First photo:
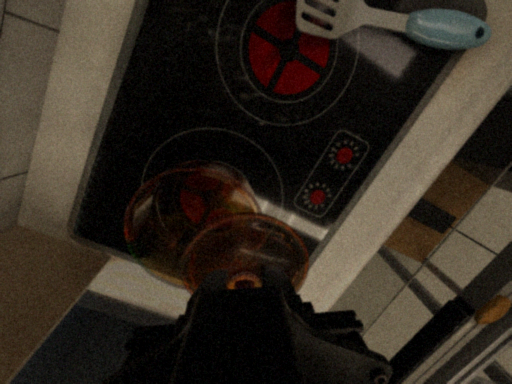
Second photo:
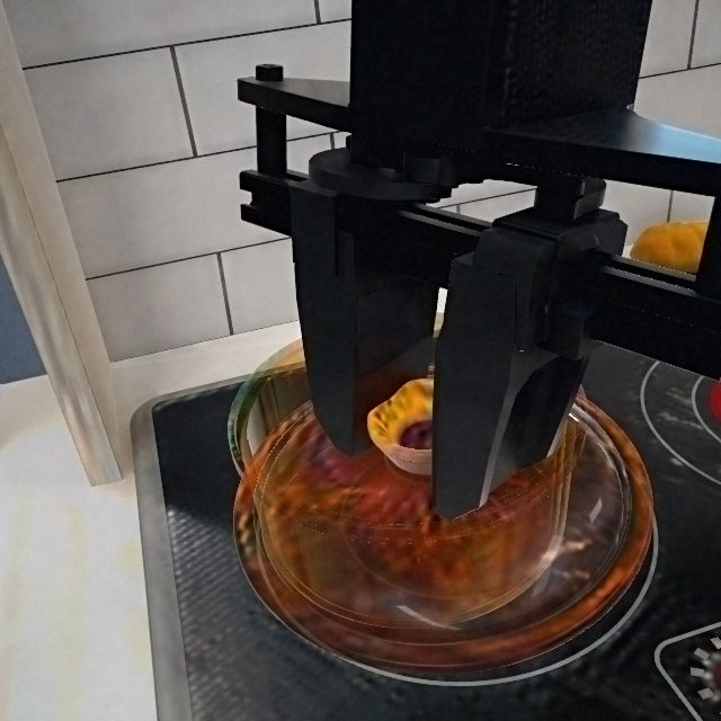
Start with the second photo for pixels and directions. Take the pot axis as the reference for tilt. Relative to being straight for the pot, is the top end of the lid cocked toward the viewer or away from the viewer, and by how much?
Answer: Toward the viewer, 3°
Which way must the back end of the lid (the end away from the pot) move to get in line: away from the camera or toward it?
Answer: Away from the camera
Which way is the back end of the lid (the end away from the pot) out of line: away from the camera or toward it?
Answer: Toward it
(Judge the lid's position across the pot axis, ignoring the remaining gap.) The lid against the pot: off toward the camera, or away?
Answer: toward the camera
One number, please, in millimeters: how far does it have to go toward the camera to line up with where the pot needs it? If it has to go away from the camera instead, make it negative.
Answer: -37.2 mm
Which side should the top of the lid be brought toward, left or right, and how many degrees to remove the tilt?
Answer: Right, 2°
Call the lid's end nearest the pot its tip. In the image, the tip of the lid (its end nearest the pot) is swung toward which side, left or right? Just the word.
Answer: right
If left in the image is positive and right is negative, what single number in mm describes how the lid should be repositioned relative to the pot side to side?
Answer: +5.9 mm
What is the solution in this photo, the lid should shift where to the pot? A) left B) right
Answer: A
